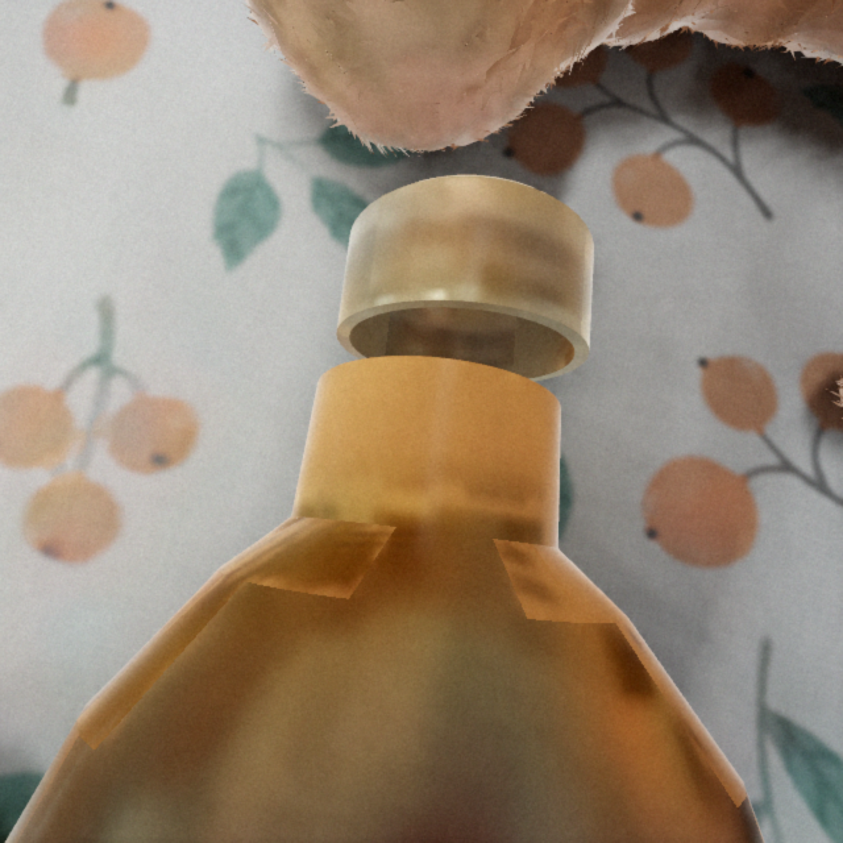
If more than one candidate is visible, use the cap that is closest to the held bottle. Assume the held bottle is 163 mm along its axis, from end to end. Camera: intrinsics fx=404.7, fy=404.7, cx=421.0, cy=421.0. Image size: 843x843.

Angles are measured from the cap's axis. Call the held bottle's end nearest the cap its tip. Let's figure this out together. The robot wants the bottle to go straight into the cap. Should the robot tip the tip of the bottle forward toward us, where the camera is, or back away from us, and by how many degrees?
Forward toward us, 8 degrees.
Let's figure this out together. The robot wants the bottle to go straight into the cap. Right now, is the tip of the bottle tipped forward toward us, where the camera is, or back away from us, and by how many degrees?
Back away from us, 8 degrees.
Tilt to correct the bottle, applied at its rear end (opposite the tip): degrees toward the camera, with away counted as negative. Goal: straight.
-8°
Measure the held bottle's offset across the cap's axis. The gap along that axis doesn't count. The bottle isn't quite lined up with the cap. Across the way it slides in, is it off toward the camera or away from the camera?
toward
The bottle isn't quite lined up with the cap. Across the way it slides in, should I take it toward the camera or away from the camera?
away
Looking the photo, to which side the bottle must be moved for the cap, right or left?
Right
